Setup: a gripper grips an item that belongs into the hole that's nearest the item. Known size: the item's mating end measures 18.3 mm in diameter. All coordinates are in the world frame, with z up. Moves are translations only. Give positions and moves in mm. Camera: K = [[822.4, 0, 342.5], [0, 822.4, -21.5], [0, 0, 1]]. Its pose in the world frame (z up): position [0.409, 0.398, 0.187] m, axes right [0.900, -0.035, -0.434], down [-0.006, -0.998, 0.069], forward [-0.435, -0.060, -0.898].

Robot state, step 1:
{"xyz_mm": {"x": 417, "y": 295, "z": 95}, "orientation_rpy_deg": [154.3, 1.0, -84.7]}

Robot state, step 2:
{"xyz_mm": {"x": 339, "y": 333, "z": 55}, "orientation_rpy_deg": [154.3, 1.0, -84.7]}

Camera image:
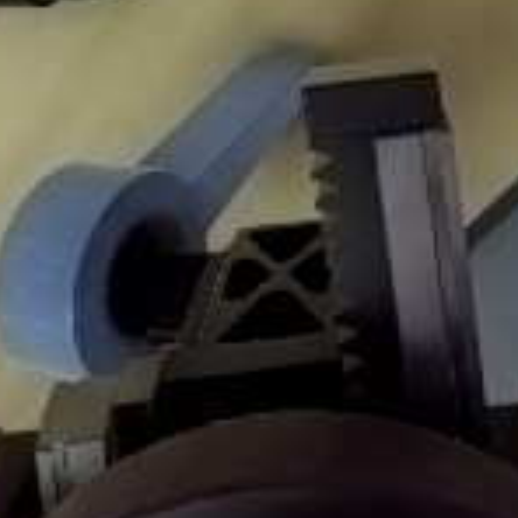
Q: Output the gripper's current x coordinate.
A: 339 mm
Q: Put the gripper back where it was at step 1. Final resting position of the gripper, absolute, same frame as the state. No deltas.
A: {"x": 417, "y": 295, "z": 95}
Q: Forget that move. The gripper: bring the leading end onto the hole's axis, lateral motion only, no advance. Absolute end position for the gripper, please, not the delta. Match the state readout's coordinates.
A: {"x": 339, "y": 339, "z": 58}
